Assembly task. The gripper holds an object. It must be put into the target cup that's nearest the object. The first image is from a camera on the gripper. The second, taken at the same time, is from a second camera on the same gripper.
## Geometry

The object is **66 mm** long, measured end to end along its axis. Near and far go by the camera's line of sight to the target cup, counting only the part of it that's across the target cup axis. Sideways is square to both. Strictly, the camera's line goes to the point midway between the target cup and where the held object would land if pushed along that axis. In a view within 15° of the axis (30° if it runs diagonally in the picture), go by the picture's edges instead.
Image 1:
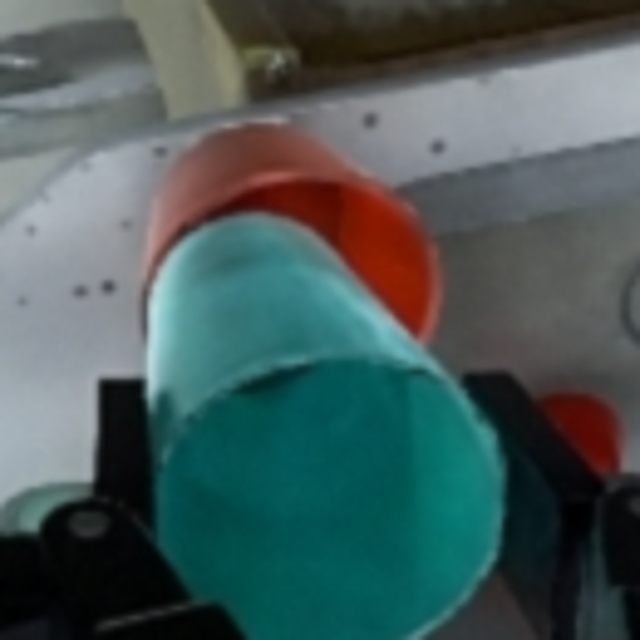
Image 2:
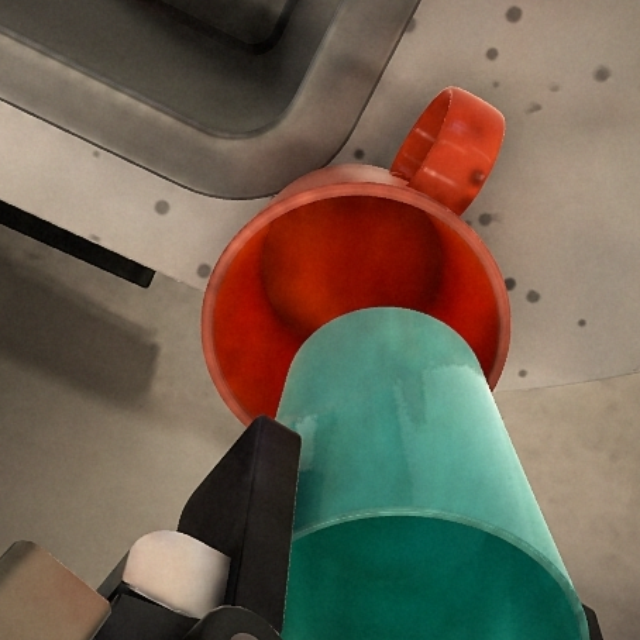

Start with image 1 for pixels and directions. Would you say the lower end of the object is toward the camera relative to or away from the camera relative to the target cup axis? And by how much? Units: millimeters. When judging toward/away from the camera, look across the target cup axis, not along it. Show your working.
Image 1: leading end at (248, 304), target cup at (293, 308)
Image 2: leading end at (384, 392), target cup at (355, 334)
Let g be the gap along the axis, d the offset away from image 1's camera, and s the offset to the right in image 1
s ≈ -7.5 mm
In image 1 it looks -4.1 mm out along the axis: 0.54 g + 0.84 d + 0.03 s = -4.1
In image 2 it looks 11.0 mm out along the axis: 0.4 g - 0.87 d - 0.28 s = 11.0
Solving: g = 5.1 mm, d = -7.9 mm
Answer: toward, 7.9 mm
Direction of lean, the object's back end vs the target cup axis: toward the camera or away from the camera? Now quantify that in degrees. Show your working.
Leading end at (248, 304)
50 mm back along its center line: (302, 451)
If it were straight, that would be at (314, 476)
The difference has a component of 25.7 px toward the camera
At about 5.51 px/mm, that's 25.7 / 5.51 = 4.7 mm
Its back end leans asin(4.7 / 50) = 5° that way, so its leading end points away from the camera
Answer: toward, 5 degrees
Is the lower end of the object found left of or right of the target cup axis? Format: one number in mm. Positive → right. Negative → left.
-7.5
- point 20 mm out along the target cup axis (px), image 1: (319, 366)
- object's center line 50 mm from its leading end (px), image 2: (394, 577)
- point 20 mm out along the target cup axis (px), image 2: (357, 381)
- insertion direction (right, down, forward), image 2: [0.03, -0.37, 0.93]
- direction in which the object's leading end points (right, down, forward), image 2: [0.05, -0.46, 0.89]
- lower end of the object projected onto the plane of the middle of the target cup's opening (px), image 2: (382, 380)
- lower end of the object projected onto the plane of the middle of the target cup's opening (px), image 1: (243, 291)
